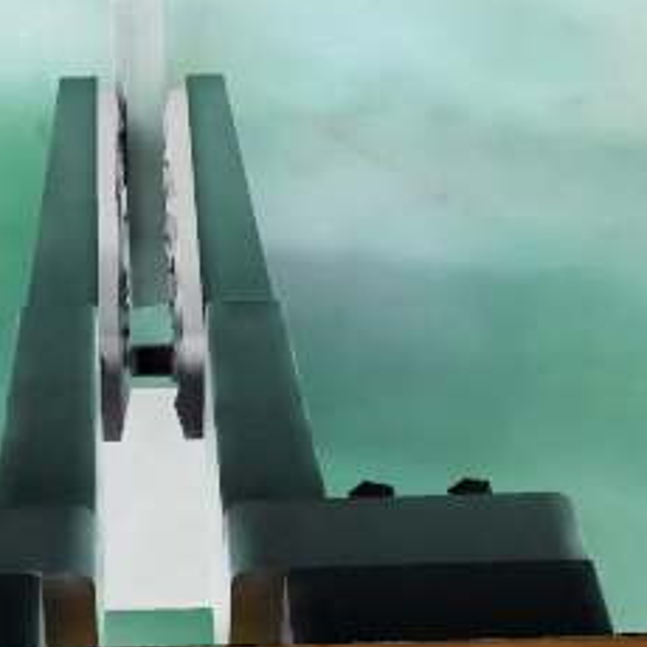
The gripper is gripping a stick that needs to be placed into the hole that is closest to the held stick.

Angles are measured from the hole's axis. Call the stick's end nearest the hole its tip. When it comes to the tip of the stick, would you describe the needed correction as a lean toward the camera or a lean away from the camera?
Toward

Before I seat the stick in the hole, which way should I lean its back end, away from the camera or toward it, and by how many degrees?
Away from the camera, by 3 degrees.

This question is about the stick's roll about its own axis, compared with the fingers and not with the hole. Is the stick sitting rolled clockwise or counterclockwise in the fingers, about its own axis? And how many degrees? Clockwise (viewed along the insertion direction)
Unclear from this view: probably between 12° counterclockwise and 41° counterclockwise. A closer look or another angle would help.

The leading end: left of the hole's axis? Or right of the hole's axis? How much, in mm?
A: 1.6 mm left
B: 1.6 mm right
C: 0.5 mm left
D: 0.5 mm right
A

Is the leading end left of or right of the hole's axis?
Left

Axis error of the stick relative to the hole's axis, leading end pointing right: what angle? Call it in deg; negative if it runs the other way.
0

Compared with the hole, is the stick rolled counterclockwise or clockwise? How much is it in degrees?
Can't tell exactly from this view: somewhere between 14° counterclockwise and 43° counterclockwise. A closer look or another angle would help.
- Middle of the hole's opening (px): [159, 360]
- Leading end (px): [144, 296]
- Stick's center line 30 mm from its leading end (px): [139, 68]
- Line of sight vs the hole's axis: 59°
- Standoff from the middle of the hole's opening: 8.9 mm
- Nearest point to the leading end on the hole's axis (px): [157, 294]
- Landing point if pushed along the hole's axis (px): [146, 361]
